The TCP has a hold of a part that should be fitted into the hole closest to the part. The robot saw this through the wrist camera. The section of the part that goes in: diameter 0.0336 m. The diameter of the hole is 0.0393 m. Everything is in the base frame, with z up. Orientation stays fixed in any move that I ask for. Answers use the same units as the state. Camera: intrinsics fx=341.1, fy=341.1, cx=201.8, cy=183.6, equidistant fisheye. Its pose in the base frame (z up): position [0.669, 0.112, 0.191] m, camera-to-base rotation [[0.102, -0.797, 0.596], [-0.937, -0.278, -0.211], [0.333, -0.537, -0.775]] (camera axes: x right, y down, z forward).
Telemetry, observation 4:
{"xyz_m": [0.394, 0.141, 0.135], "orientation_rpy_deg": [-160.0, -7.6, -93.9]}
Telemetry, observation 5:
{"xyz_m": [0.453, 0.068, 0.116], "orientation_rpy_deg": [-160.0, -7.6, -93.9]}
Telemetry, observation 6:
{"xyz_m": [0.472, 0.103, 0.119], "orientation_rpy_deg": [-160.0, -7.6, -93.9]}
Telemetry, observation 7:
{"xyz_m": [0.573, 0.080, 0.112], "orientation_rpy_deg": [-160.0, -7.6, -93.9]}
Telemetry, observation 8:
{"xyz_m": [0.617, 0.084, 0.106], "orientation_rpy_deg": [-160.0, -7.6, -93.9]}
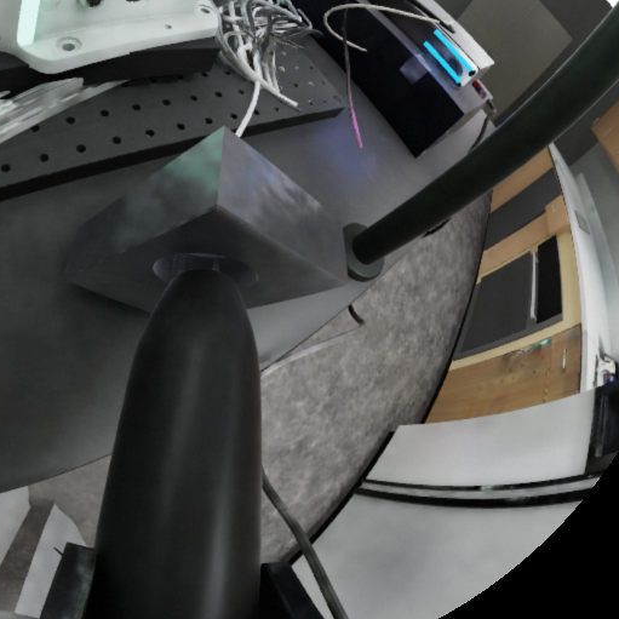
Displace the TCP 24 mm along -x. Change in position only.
[-0.024, 0.000, 0.000]

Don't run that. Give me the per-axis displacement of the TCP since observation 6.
[0.145, -0.019, -0.013]
